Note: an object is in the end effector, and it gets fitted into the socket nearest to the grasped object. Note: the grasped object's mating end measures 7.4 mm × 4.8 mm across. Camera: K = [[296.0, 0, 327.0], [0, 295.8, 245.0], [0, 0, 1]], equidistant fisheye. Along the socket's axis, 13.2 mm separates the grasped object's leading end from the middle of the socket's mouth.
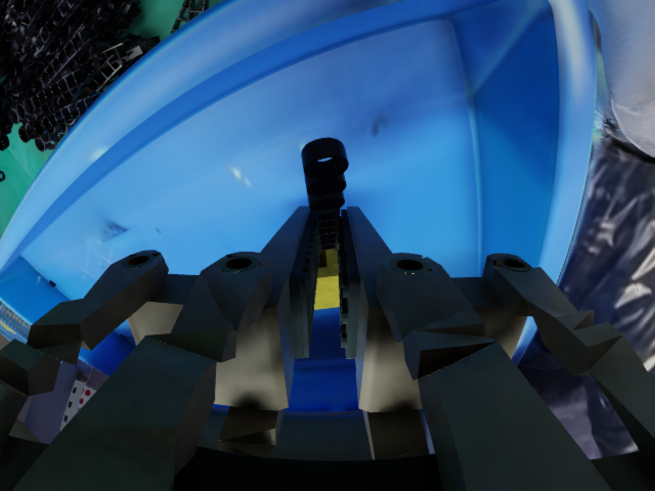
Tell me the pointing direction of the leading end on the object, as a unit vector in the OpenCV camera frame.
[0.01, 0.30, 0.95]
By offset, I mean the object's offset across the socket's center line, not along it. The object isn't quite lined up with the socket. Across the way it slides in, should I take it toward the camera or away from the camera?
away
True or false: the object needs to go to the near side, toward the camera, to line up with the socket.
False
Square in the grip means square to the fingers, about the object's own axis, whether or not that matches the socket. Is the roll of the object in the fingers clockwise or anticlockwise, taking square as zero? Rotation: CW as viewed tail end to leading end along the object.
anticlockwise
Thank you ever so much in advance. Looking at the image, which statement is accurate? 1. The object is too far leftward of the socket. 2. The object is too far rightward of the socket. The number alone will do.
2
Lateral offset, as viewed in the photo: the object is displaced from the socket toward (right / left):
Right
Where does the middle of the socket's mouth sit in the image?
(312, 258)
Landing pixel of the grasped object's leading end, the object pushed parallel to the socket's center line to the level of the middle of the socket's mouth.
(328, 261)
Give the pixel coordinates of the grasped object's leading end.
(327, 247)
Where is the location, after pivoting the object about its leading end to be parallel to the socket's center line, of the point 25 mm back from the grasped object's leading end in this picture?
(325, 210)
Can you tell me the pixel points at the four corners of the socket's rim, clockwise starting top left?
(298, 250), (325, 247), (328, 266), (299, 269)
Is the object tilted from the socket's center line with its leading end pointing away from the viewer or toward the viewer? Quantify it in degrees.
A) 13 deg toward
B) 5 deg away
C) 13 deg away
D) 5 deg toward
C
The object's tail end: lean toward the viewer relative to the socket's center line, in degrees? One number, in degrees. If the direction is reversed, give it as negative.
13
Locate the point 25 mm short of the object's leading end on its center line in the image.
(326, 225)
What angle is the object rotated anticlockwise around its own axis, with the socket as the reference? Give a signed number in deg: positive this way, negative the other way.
3
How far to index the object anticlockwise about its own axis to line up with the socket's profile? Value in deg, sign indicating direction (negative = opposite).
-3
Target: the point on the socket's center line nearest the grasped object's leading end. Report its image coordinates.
(310, 243)
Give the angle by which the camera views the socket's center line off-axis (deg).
29
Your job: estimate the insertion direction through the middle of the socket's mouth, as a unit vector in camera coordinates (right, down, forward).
[0.03, 0.51, 0.86]
